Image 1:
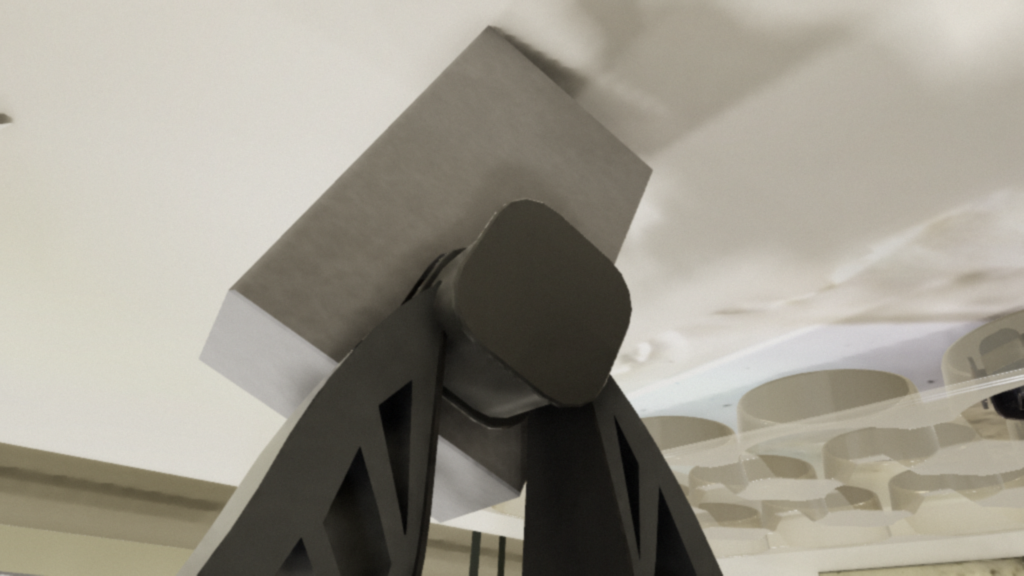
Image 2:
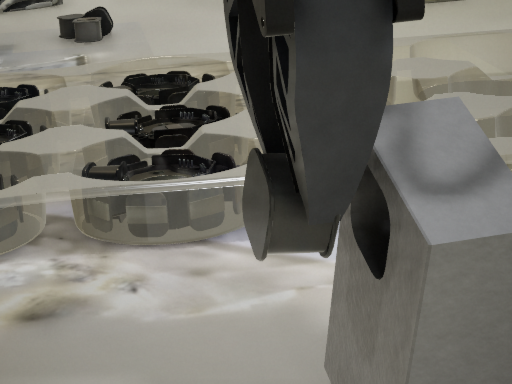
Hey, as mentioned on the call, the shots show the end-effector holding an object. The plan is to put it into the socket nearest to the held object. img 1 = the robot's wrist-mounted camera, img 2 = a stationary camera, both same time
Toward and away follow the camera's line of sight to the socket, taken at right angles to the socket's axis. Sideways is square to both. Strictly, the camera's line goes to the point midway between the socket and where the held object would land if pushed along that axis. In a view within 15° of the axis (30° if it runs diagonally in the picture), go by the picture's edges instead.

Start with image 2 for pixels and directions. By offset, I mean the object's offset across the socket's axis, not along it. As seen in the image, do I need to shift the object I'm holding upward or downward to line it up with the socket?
downward
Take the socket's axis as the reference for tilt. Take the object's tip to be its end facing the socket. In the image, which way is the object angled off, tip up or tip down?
Tip down
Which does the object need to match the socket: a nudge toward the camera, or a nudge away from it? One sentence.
It needs a nudge away from the camera.
